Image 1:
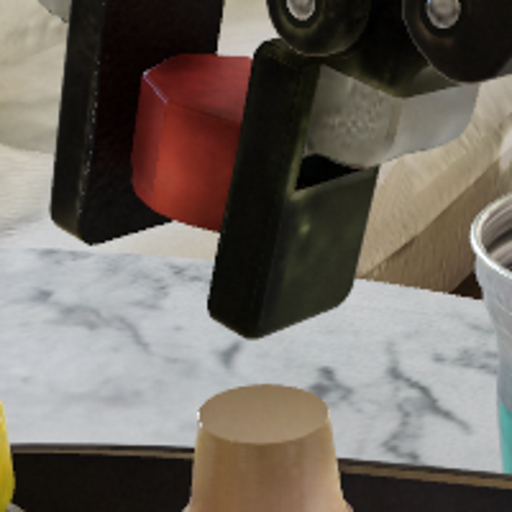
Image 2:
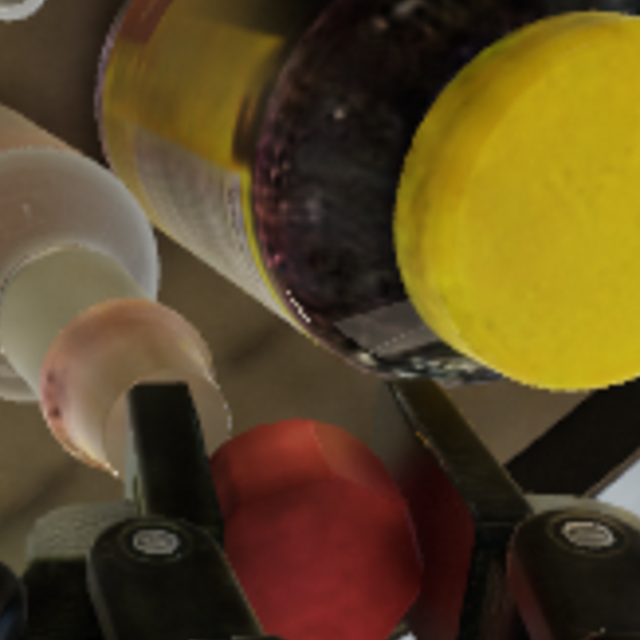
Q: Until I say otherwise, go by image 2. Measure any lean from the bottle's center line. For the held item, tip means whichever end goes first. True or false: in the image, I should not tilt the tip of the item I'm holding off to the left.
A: False
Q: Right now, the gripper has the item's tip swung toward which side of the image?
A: Right
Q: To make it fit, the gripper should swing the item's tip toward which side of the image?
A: Left
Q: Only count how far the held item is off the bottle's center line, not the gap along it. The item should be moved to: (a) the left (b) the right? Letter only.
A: a
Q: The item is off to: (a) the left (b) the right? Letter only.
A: b
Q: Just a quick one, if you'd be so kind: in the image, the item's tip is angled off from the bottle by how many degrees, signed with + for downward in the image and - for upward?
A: -5°
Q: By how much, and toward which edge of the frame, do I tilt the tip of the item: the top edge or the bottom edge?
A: 5° toward the bottom edge
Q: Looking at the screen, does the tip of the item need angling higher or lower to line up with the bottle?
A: Lower
